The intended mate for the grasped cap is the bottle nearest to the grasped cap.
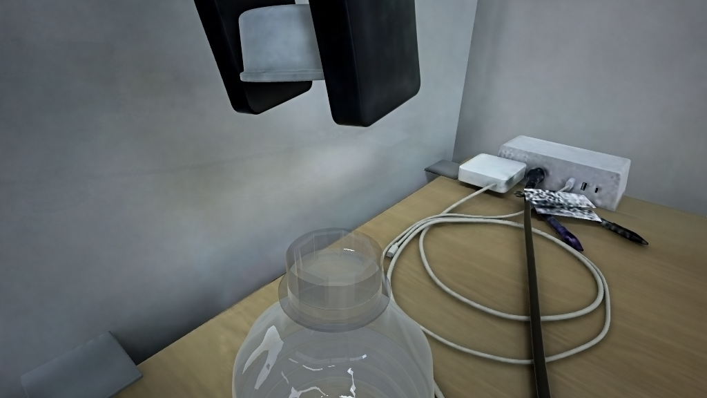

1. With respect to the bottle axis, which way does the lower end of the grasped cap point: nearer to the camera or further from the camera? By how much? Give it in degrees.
6 degrees nearer
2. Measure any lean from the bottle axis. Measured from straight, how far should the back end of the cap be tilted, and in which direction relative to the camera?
6°, toward the camera
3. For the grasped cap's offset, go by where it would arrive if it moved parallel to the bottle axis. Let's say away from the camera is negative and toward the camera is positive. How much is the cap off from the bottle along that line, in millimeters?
-3.5 mm
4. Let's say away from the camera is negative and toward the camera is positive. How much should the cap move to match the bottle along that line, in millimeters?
+3.5 mm
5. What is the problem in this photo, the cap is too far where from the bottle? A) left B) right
A
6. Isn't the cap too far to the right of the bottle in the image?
No
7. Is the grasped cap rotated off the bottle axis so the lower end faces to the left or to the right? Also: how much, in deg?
3 degrees right
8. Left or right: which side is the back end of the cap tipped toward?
Left
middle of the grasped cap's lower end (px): (311, 77)
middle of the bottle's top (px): (334, 252)
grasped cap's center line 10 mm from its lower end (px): (307, 24)
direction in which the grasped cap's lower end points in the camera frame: [0.04, 0.93, 0.36]
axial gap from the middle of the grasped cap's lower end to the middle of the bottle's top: 42.9 mm
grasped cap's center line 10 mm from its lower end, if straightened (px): (309, 24)
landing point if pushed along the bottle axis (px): (316, 245)
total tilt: 7 degrees
